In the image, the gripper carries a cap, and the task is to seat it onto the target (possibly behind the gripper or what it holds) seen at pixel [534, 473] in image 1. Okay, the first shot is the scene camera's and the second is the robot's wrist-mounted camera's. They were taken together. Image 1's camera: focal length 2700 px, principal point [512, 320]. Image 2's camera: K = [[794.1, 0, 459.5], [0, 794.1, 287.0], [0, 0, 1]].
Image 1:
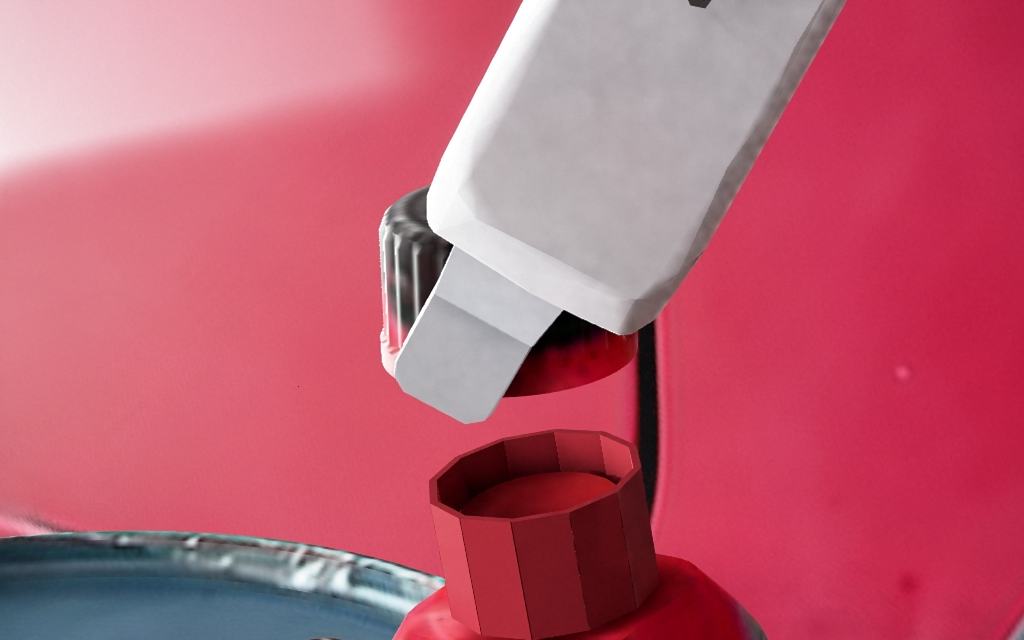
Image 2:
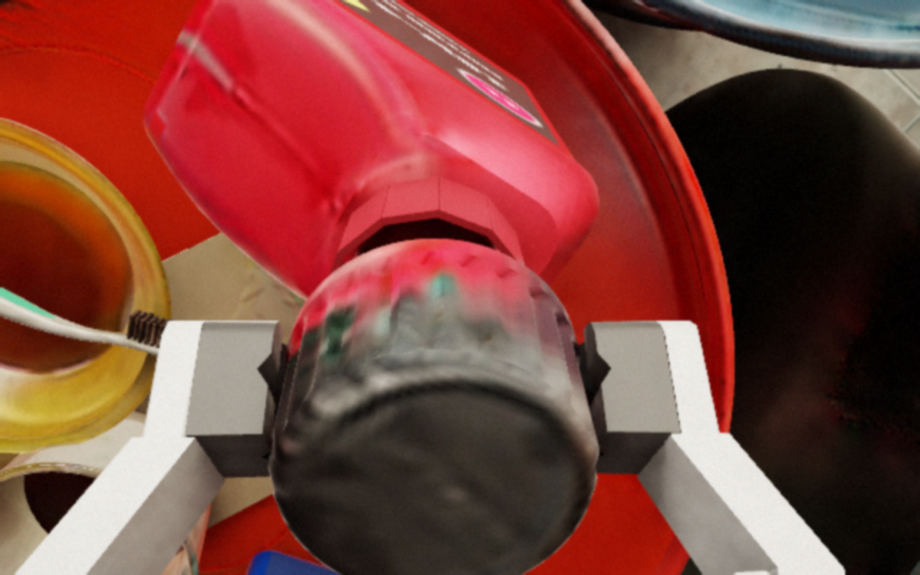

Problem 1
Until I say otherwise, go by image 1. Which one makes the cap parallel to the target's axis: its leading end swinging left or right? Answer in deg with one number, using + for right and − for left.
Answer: 6.2
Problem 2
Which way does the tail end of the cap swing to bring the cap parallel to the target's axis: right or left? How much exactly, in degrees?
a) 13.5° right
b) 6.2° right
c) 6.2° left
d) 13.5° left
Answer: c
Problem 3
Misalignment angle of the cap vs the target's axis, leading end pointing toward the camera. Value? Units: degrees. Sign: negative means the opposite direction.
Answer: 0.1
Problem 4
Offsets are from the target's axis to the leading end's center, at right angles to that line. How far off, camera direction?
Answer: 2 mm too far from the camera.
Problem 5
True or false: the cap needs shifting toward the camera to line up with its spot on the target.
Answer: True
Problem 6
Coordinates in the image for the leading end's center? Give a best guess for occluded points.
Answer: [510, 350]
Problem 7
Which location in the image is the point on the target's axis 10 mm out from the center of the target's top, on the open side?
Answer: [524, 422]
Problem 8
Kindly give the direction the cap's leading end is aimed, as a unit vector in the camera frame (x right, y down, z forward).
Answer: [0.06, 0.94, 0.34]
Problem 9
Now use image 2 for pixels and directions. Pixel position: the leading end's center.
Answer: [433, 369]
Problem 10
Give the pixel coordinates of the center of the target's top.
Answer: [426, 312]
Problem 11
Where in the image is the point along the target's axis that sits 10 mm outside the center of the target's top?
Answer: [425, 336]
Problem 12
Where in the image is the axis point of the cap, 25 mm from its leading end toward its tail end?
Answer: [435, 482]
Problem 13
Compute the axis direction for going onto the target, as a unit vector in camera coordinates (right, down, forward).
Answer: [-0.02, -0.38, 0.92]
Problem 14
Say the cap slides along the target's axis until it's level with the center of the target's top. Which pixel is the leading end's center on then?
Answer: [435, 308]
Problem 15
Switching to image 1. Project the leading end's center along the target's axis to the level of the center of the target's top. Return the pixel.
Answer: [531, 470]
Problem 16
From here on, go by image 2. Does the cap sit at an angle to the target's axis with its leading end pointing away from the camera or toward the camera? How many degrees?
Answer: Toward, 6.1°
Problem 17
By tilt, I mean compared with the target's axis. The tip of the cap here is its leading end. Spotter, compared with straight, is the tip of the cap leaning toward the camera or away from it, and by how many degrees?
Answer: Toward the camera, 6.1°
